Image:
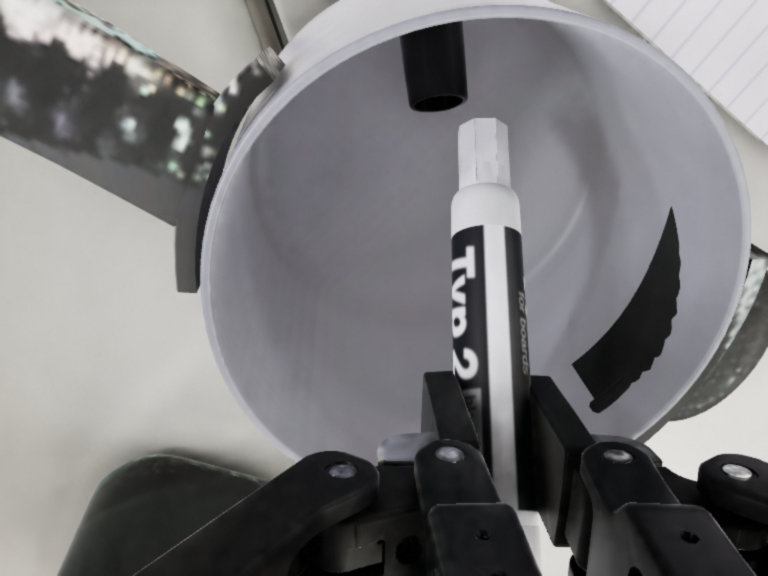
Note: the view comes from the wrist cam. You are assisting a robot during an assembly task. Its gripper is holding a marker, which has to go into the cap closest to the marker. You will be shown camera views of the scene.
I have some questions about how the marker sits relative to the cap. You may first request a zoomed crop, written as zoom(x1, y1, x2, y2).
zoom(310, 30, 620, 340)
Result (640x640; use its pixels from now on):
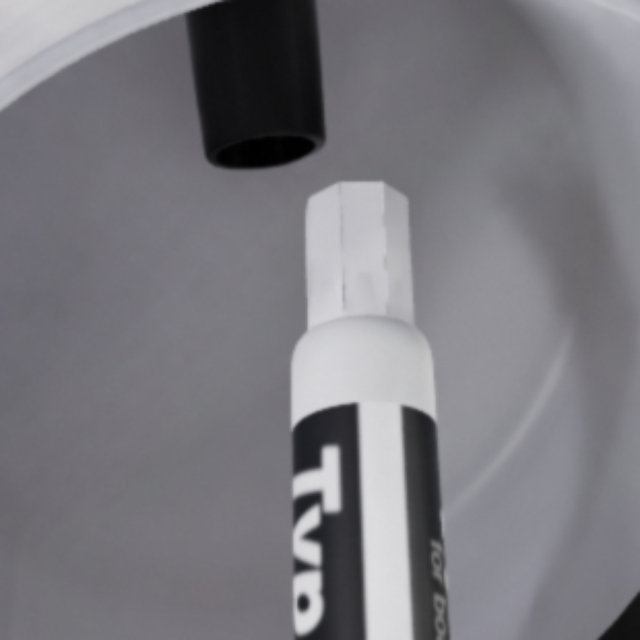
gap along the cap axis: 11.3 mm
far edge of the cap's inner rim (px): [268, 166]
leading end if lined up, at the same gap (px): [274, 235]
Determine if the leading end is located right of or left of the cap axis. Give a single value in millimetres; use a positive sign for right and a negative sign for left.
10.6
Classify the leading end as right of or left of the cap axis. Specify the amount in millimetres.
10.6 mm right
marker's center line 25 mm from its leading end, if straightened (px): [377, 406]
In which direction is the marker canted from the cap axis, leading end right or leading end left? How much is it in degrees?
4 degrees right
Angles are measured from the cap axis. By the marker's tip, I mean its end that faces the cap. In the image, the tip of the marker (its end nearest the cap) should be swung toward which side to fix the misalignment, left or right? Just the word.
left
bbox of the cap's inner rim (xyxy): [215, 135, 315, 167]
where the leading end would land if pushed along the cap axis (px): [346, 120]
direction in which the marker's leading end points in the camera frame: [0.01, -0.94, 0.34]
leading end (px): [355, 208]
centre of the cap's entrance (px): [265, 152]
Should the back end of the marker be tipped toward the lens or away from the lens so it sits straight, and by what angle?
Away from the lens, 17°
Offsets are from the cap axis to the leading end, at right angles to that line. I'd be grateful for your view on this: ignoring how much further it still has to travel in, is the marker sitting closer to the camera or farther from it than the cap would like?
closer
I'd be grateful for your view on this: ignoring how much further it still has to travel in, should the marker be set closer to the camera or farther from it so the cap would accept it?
farther
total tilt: 18 degrees
